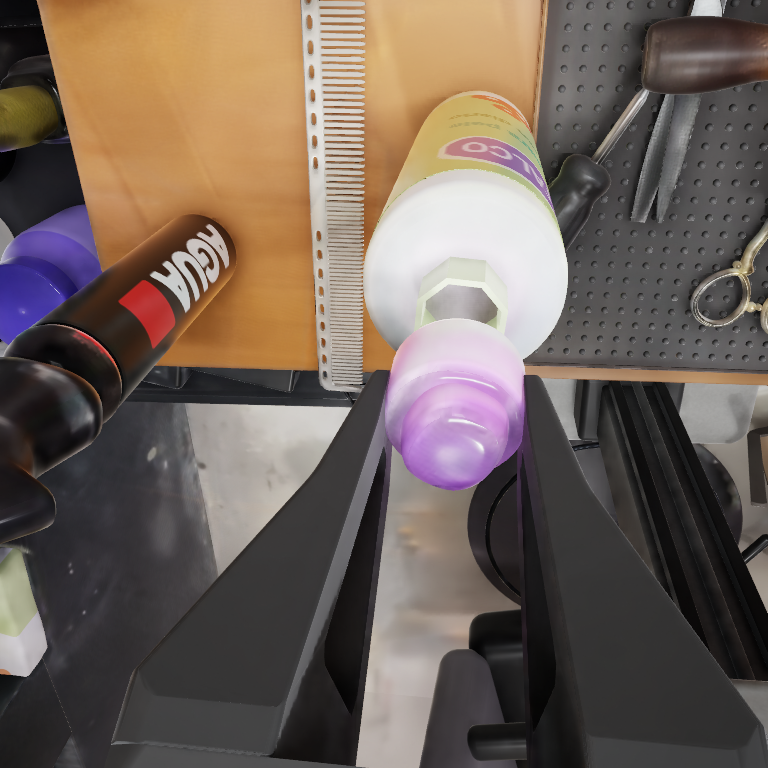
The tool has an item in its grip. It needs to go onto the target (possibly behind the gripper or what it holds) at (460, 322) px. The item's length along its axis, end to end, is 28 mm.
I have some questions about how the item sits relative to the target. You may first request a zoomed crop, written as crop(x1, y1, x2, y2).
crop(310, 250, 590, 530)
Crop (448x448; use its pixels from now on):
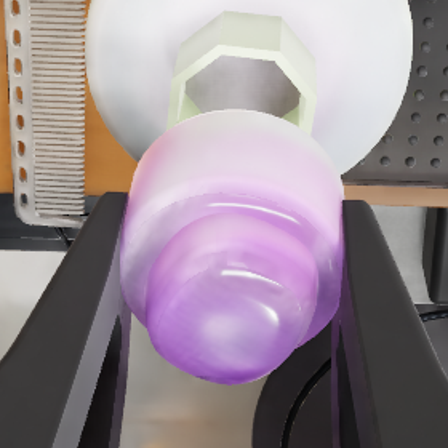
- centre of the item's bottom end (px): [236, 196]
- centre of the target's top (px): [240, 116]
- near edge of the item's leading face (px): [244, 105]
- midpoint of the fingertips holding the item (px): [233, 222]
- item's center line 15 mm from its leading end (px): [230, 268]
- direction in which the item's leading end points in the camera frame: [0.14, -0.58, 0.80]
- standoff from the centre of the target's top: 19.6 mm
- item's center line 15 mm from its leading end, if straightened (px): [232, 257]
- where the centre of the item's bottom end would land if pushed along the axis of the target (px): [241, 132]
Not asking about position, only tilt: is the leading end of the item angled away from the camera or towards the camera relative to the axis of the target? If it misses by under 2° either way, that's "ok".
towards
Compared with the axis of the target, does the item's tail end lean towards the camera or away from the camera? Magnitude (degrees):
6° away
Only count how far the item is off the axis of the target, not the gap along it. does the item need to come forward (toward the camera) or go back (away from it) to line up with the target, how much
forward, 2.6 mm
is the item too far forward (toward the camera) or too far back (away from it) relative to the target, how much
too far back, 2.6 mm
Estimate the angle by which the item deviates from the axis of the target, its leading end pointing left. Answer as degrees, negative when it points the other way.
0
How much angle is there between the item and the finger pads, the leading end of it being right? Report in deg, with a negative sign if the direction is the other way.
1
